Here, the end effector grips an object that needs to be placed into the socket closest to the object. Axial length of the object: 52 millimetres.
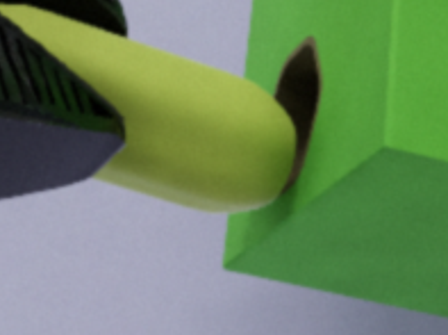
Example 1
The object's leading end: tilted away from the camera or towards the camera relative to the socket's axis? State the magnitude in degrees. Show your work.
If it were straight, the object would be seen about 73° from end-on
It's seen about 68° from end-on
Its back end leans 73 - 68 = 5° towards the camera, so its leading end points away from the camera
=> Away, 5 degrees
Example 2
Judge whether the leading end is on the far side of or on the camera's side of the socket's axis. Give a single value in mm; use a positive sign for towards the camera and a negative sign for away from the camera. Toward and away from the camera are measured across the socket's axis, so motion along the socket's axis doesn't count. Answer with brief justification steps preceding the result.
Leading end at (277, 162), socket at (290, 117)
Gap along the axis ≈ 1.7 mm
Pushed straight in, it lands at (287, 165)
Its miss has a component of 7.1 px towards the camera
Scale that way ≈ 1.97 px/mm
Offset = 7.1 / 1.97 = 3.6 mm
=> 3.6
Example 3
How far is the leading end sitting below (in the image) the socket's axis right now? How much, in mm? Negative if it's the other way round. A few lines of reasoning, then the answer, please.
Leading end at (277, 162), socket at (290, 117)
Gap along the axis ≈ 1.7 mm
Pushed straight in, it lands at (287, 165)
Its miss has a component of 46.5 px down in the image
Scale that way ≈ 6.61 px/mm
Offset = 46.5 / 6.61 = 7.0 mm
=> 7.0
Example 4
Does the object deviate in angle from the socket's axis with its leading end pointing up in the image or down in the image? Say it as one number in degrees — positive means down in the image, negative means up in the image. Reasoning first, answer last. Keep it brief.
Leading end at (277, 162)
20 mm back along its center line: (156, 123)
If it were straight, that would be at (150, 133)
The difference has a component of 11.2 px up in the image
At about 6.84 px/mm, that's 11.2 / 6.84 = 1.6 mm
Its back end leans asin(1.6 / 20) = 5° that way, so its leading end points down in the image
=> 5
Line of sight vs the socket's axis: 73 degrees
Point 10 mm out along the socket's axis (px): (229, 103)
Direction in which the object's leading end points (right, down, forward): [0.91, 0.32, 0.25]
